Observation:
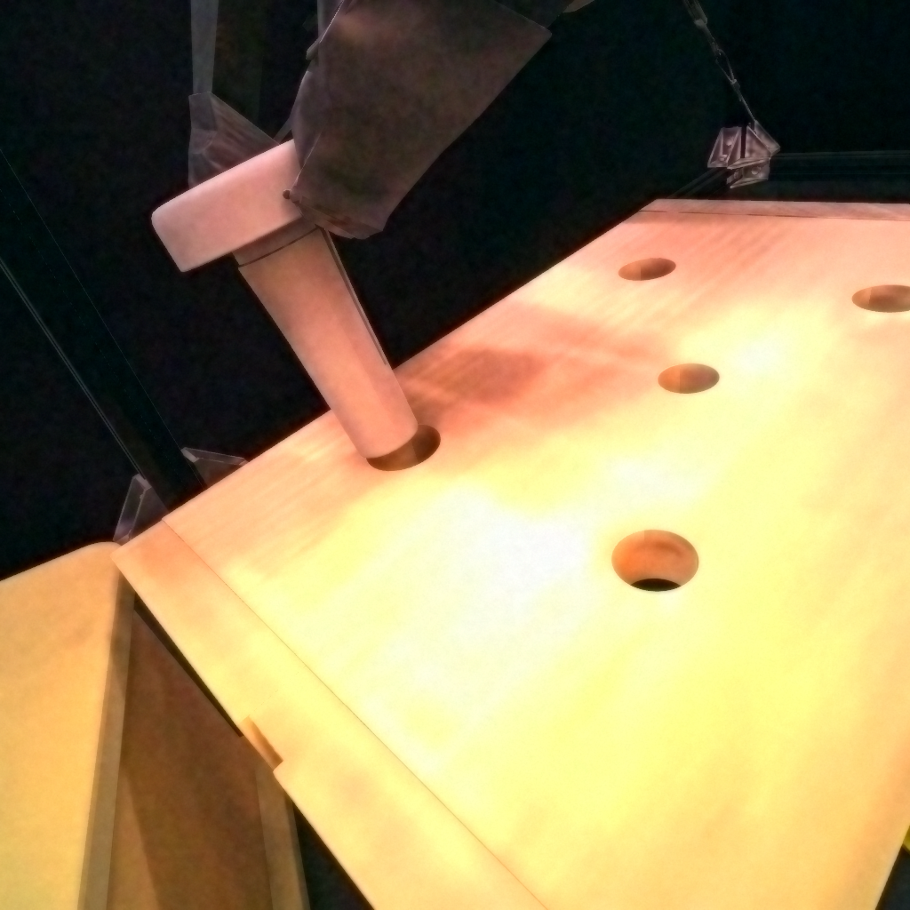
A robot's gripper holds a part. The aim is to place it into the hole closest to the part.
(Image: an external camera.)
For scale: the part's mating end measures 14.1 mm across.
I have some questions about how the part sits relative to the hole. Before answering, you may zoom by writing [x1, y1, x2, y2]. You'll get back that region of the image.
[210, 190, 530, 510]
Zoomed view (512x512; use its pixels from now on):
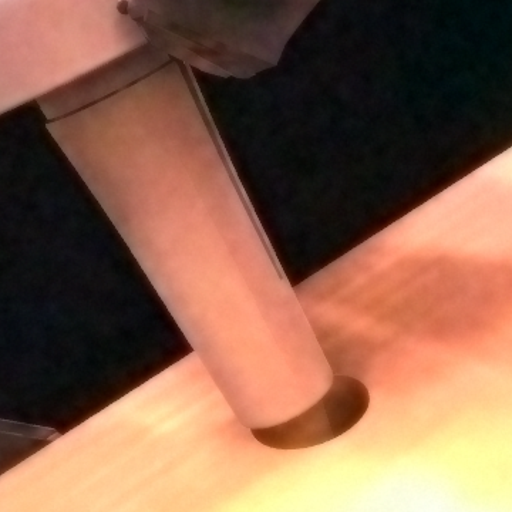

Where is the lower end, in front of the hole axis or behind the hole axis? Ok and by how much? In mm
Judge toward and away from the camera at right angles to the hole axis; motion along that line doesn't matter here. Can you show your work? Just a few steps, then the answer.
Lower end at (287, 398), hole at (309, 409)
Gap along the axis ≈ 3.3 mm
Pushed straight in, it lands at (294, 418)
Its miss has a component of 3.0 px toward the viewer
Scale that way ≈ 4.13 px/mm
Offset = 3.0 / 4.13 = 0.7 mm
Answer: In front, 0.7 mm

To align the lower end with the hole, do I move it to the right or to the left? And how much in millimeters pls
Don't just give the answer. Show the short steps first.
Lower end at (287, 398), hole at (309, 409)
Gap along the axis ≈ 3.3 mm
Pushed straight in, it lands at (294, 418)
Its miss has a component of 17.4 px to the left
Scale that way ≈ 7.55 px/mm
Offset = 17.4 / 7.55 = 2.3 mm
Answer: Right, 2.3 mm

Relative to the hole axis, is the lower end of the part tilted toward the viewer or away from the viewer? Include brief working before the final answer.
If it were straight, the part would be seen about 58° from end-on
It's seen about 66° from end-on
Its tail end leans 66 - 58 = 8° away from the viewer, so its lower end points toward the viewer
Answer: Toward

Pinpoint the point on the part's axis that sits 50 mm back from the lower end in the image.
(77, 21)

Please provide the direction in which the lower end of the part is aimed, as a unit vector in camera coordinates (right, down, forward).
[0.40, 0.79, 0.47]

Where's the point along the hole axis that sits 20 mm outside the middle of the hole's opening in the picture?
(265, 279)

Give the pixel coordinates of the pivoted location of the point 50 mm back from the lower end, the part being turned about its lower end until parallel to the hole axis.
(146, 1)

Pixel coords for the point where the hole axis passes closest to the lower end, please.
(302, 389)

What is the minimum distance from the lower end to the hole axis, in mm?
2.4 mm
